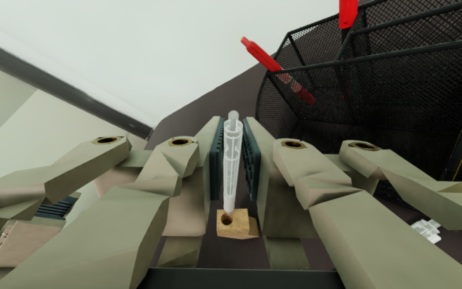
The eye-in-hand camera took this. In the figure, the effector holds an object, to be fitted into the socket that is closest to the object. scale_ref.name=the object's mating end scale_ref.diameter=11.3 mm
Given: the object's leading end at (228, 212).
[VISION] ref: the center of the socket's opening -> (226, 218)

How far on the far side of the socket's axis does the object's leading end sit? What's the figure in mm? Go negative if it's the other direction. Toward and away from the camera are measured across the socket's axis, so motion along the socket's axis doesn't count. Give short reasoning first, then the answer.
Leading end at (228, 212), socket at (226, 218)
Gap along the axis ≈ 1.0 mm
Pushed straight in, it lands at (228, 213)
Its miss has a component of 5.7 px away from the camera
Scale that way ≈ 0.88 px/mm
Offset = 5.7 / 0.88 = 6.5 mm
=> +6.5
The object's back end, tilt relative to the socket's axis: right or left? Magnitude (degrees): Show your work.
Leading end at (228, 212)
50 mm back along its center line: (229, 194)
If it were straight, that would be at (228, 191)
The difference has a component of 0.8 px right
At about 1.05 px/mm, that's 0.8 / 1.05 = 0.8 mm
Its back end leans asin(0.8 / 50) = 1° that way, so its leading end points left
=> Right, 1 degree
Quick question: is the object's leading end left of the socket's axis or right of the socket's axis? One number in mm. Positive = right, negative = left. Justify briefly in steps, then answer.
Leading end at (228, 212), socket at (226, 218)
Gap along the axis ≈ 1.0 mm
Pushed straight in, it lands at (228, 213)
Its miss has a component of 1.9 px right
Scale that way ≈ 0.86 px/mm
Offset = 1.9 / 0.86 = 2.2 mm
=> +2.2
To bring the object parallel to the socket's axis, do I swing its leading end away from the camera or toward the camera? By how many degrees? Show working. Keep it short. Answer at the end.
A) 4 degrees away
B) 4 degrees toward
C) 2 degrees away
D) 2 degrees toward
If it were straight, the object would be seen about 22° from end-on
It's seen about 18° from end-on
Its back end leans 22 - 18 = 4° toward the camera, so its leading end points away from the camera
=> B
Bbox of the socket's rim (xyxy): [220, 212, 232, 225]
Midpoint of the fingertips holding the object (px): (233, 133)
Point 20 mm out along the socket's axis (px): (226, 211)
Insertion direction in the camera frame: [-0.01, 0.71, 0.70]
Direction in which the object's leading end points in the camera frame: [-0.03, 0.66, 0.75]
